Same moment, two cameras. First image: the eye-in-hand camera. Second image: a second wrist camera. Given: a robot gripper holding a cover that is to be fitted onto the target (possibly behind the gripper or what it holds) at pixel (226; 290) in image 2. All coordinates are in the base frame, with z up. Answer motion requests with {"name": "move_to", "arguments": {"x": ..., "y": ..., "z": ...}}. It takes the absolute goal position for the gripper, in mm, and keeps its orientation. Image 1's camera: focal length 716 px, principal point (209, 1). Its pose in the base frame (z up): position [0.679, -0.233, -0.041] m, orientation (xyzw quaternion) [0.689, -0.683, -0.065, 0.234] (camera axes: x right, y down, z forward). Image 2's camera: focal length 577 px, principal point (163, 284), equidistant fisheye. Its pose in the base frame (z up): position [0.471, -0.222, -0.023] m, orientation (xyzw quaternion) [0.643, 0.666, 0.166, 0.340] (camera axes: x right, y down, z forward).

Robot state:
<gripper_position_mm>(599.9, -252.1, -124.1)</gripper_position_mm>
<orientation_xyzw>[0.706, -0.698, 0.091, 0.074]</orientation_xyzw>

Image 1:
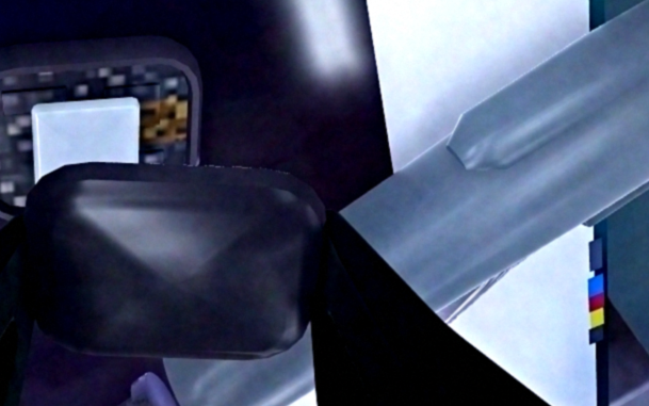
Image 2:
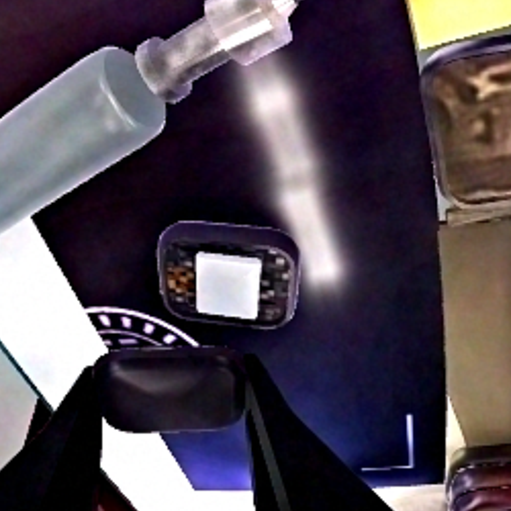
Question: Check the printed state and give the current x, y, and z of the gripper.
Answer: (599.9, -252.1, -124.1)
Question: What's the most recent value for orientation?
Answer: [0.706, -0.698, 0.091, 0.074]
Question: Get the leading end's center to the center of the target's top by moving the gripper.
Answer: {"name": "move_to", "arguments": {"x": 592.4, "y": -242.2, "z": -159.5}}
